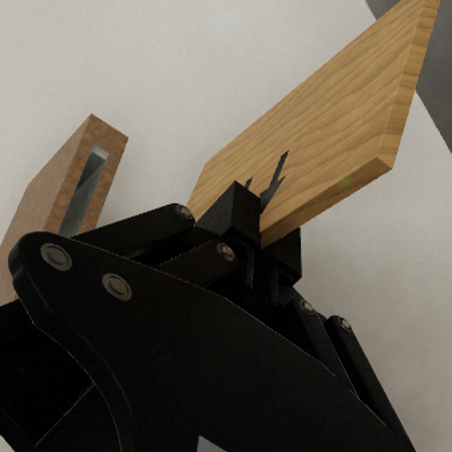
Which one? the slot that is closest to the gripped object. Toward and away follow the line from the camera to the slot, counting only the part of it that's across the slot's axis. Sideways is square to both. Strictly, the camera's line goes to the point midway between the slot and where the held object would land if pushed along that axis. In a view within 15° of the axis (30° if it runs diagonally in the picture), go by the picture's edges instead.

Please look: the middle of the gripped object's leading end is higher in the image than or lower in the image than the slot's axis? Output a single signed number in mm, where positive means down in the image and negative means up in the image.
+20.0
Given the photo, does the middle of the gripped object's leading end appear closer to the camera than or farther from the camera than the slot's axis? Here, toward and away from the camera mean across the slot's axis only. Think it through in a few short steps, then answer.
Leading end at [179, 236], slot at [68, 230]
Gap along the axis ≈ 5.7 mm
Pushed straight in, it lands at [168, 245]
Its miss has a component of 64.9 px farther from the camera
Scale that way ≈ 2.86 px/mm
Offset = 64.9 / 2.86 = 22.7 mm
So: farther
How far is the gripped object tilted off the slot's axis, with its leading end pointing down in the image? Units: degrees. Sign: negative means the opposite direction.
-1
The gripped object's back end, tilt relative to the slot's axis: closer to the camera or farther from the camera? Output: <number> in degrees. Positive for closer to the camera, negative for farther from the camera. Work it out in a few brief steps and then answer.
If it were straight, the gripped object would be seen about 44° from end-on
It's seen about 38° from end-on
Its back end leans 44 - 38 = 6° closer to the camera, so its leading end points farther from the camera
So: +6
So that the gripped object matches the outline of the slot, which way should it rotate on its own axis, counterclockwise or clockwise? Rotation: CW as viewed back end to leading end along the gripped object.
counterclockwise
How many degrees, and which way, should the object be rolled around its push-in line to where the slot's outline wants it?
5° counterclockwise.
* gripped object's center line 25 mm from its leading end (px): [229, 199]
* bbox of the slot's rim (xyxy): [25, 151, 105, 322]
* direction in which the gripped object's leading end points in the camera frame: [-0.53, 0.34, 0.77]
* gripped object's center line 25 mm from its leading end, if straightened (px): [233, 193]
